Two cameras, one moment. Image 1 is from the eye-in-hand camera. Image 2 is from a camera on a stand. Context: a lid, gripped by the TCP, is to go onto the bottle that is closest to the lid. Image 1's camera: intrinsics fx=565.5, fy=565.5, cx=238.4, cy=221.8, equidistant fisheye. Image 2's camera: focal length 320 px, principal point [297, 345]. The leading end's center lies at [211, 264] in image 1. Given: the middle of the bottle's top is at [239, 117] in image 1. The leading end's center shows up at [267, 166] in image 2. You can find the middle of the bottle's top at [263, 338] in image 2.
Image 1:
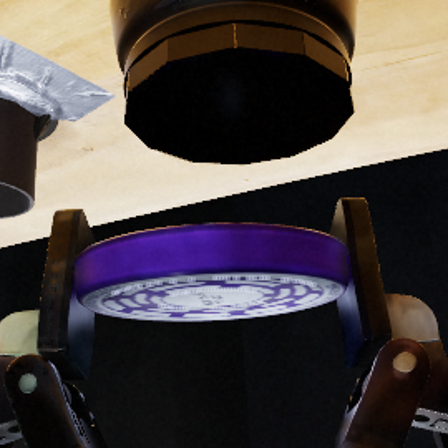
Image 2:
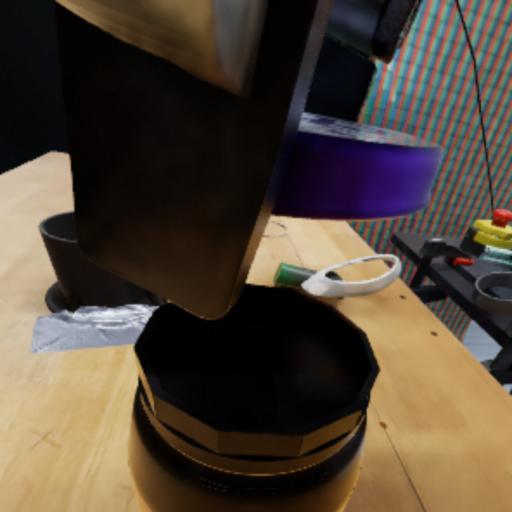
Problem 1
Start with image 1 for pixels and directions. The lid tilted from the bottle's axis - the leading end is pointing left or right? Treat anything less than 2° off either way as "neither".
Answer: neither
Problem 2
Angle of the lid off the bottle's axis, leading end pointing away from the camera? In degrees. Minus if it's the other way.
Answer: -1
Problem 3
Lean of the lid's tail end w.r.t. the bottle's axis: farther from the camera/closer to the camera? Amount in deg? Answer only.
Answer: farther, 1°
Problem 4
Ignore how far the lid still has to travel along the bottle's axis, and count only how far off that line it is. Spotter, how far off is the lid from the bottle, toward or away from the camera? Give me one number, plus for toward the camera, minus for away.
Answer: -6 mm
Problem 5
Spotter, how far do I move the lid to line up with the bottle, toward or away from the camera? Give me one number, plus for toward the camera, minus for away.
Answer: +6 mm
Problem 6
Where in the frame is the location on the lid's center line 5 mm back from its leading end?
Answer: [212, 284]
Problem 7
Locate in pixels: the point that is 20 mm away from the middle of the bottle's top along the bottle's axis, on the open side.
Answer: [243, 188]
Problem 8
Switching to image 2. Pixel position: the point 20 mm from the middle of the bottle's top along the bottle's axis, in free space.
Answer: [273, 265]
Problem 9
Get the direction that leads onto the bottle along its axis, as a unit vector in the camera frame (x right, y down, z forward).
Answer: [-0.17, 0.78, 0.60]
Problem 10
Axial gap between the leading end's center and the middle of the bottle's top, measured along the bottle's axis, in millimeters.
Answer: 37 mm
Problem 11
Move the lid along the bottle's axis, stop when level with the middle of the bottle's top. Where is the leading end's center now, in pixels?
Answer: [252, 315]
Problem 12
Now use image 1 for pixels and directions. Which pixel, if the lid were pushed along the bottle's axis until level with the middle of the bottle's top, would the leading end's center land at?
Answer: [207, 130]
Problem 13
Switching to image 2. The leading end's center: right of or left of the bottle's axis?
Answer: left
